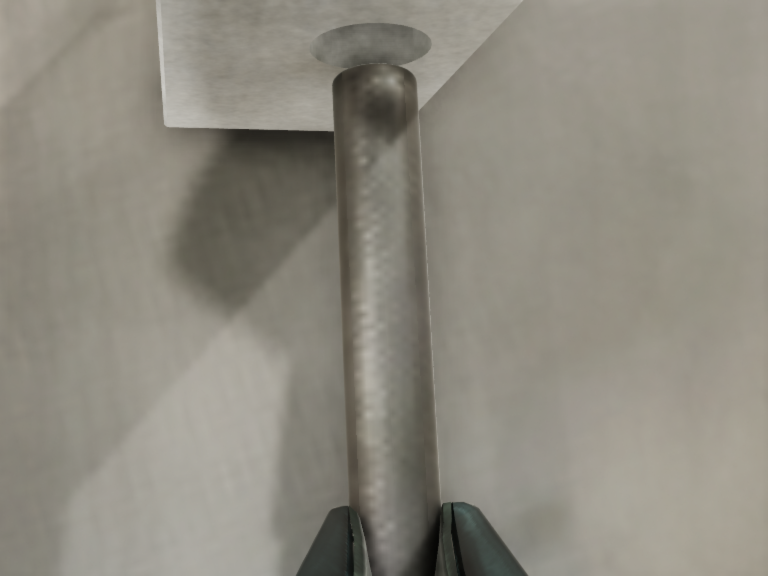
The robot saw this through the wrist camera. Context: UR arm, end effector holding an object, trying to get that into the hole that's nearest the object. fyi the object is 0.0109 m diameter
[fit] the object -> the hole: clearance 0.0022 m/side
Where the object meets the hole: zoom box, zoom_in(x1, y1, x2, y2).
zoom_in(110, 0, 570, 460)
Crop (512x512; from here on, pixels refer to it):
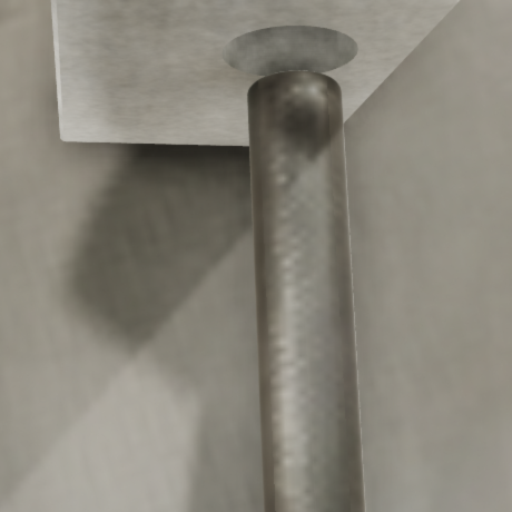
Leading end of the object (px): (294, 87)
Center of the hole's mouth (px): (290, 53)
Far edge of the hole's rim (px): (291, 77)
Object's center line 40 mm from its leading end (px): (311, 436)
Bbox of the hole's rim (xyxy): [221, 25, 358, 77]
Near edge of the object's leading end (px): (293, 67)
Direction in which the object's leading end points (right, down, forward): [-0.05, -0.99, 0.16]
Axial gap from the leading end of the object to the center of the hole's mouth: 3.1 mm
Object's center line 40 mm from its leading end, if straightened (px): (309, 436)
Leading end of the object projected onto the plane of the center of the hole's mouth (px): (292, 61)
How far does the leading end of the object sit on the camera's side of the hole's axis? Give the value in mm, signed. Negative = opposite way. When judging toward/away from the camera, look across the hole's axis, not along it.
-2.6
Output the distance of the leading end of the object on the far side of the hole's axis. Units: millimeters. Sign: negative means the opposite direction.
2.6
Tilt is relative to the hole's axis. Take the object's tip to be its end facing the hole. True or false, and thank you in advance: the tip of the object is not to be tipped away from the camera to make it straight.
True
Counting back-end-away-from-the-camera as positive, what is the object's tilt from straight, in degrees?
-5 degrees
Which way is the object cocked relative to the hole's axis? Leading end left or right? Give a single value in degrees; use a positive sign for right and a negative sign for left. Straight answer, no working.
0
